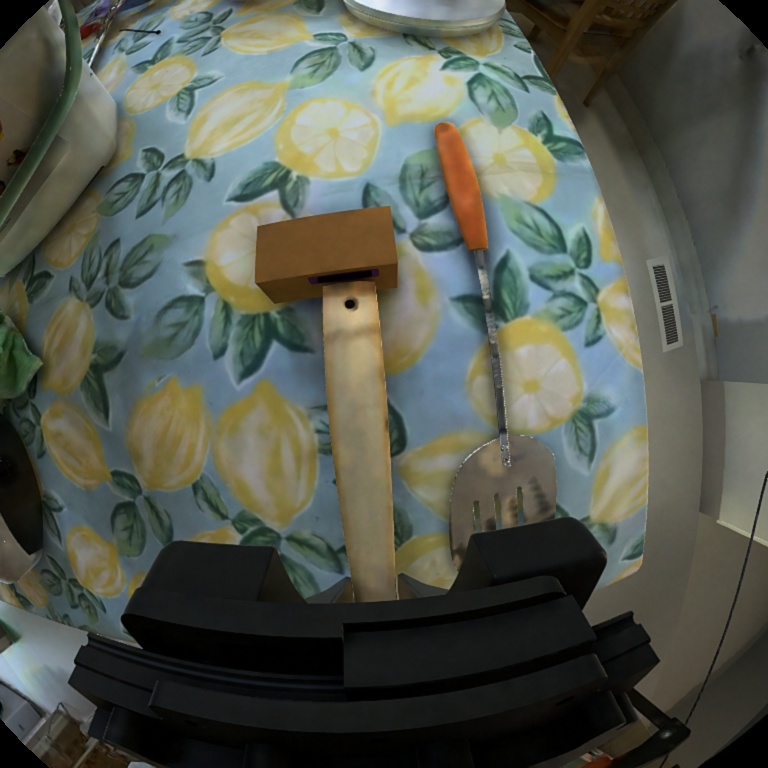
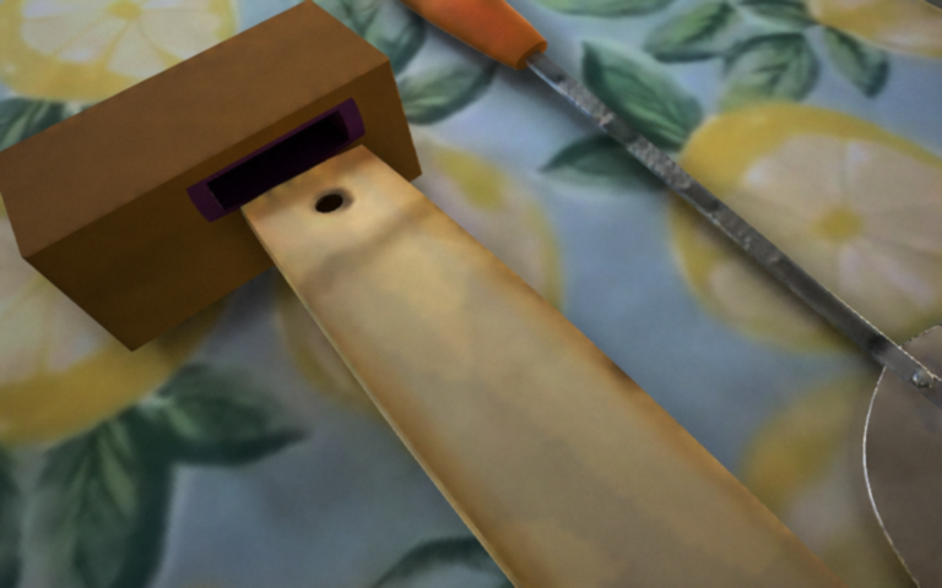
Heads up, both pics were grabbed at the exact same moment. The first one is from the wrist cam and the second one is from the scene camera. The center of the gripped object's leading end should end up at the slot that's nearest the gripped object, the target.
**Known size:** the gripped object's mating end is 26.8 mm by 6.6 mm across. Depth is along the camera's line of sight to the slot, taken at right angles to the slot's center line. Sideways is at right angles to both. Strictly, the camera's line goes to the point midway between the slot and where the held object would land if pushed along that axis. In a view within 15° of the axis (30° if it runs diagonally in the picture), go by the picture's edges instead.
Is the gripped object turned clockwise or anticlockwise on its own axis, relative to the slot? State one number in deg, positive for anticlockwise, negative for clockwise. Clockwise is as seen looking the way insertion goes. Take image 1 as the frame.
-3
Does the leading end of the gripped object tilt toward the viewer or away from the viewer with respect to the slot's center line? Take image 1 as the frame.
Away
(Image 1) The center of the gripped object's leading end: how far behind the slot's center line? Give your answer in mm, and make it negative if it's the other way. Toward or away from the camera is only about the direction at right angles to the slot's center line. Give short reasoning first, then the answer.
Image 1: leading end at [347, 284], slot at [343, 276]
Image 2: leading end at [302, 185], slot at [282, 161]
Let g be the gap along the axis, d the offset away from image 1's camera, and s the offset to the right in image 1
s ≈ 1.7 mm
In image 1 it looks 3.8 mm out along the axis: 0.9 g + 0.44 d = 3.8
In image 2 it looks 5.8 mm out along the axis: 0.59 g + 0.77 d + 0.25 s = 5.8
Solving: g = 1.3 mm, d = 6.0 mm
=> 6.0
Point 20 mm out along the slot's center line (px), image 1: [346, 314]
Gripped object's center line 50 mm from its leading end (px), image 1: [355, 380]
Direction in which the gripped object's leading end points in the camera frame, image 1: [-0.10, -0.97, 0.22]
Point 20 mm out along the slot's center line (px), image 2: [332, 217]
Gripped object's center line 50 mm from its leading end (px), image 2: [447, 337]
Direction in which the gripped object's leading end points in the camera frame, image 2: [-0.58, -0.54, 0.61]
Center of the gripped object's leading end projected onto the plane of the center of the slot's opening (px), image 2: [299, 182]
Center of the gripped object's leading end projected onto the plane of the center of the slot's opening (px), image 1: [347, 281]
